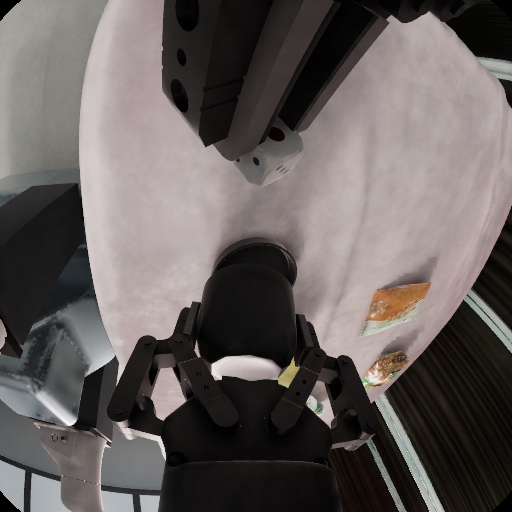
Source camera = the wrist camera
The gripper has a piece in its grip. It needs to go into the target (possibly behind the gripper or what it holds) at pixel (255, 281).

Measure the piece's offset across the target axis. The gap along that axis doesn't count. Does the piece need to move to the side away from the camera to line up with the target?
Yes
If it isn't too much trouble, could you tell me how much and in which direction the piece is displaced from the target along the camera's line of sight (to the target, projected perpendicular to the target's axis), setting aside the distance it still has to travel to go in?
6.8 mm toward the camera
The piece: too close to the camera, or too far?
Too close
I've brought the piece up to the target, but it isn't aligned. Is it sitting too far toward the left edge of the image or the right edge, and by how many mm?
The left edge, 11.2 mm
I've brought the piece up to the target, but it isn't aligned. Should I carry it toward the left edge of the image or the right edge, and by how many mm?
The right edge, 11.2 mm
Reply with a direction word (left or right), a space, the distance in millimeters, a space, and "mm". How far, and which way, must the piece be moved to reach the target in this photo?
right 11.2 mm
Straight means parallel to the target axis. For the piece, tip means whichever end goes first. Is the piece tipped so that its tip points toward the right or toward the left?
Its tip points toward the right.
